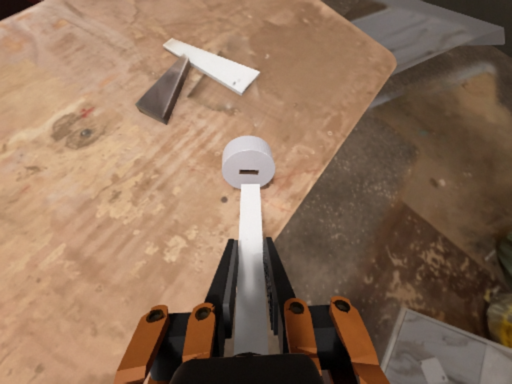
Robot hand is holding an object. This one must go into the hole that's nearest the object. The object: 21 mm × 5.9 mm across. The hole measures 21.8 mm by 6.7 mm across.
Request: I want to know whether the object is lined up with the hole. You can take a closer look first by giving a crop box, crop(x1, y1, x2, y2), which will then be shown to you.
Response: crop(200, 140, 310, 250)
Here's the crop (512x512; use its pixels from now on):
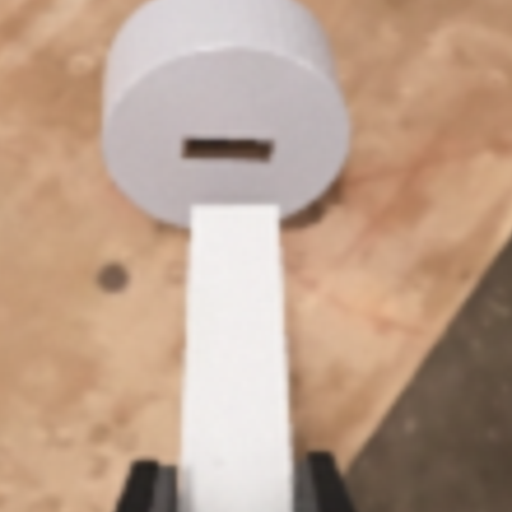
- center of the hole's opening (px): (227, 149)
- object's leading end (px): (235, 213)
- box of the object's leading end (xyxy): [191, 204, 277, 222]
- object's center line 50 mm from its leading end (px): (235, 389)
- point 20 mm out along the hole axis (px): (233, 203)
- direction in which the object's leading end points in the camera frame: [-0.02, -0.75, 0.66]
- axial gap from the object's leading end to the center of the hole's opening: 24.0 mm
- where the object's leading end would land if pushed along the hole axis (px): (228, 147)
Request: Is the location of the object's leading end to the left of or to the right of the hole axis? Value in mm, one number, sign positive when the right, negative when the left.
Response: 0.2
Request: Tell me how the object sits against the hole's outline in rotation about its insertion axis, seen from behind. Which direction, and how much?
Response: Counterclockwise, 8 degrees
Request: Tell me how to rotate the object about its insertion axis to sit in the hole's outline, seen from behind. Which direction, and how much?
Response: Clockwise, 8 degrees
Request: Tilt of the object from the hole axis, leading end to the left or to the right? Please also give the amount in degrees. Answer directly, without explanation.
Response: right, 4°
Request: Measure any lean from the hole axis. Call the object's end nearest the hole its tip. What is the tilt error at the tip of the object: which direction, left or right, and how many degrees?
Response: Right, 4°
